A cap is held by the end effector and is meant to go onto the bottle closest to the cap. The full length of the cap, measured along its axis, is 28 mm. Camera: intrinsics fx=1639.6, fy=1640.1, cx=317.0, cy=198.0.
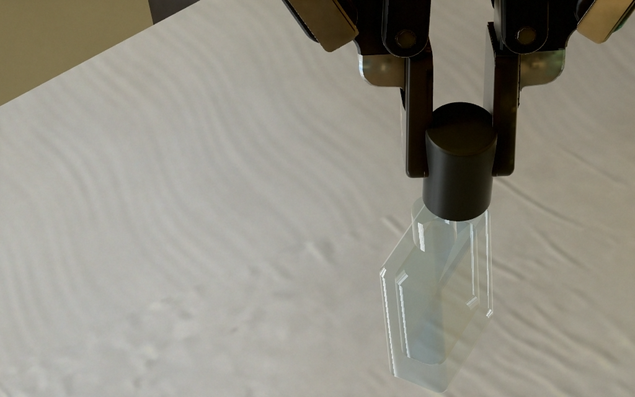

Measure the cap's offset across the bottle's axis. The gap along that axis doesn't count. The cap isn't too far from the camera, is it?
No, it isn't.

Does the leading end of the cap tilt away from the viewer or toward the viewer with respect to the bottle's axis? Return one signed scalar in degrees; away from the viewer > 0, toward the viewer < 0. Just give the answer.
2

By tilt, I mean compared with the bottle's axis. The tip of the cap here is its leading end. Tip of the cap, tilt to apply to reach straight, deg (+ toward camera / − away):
2°

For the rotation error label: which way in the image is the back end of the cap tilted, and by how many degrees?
Right, 5°

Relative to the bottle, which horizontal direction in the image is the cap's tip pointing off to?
Left
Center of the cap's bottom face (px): (456, 194)
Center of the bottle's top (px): (433, 209)
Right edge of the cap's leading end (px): (491, 194)
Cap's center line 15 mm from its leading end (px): (459, 158)
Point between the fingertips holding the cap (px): (456, 160)
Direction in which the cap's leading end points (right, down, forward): [0.02, 0.65, 0.76]
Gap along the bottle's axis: 6.7 mm
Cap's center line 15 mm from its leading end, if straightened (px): (454, 157)
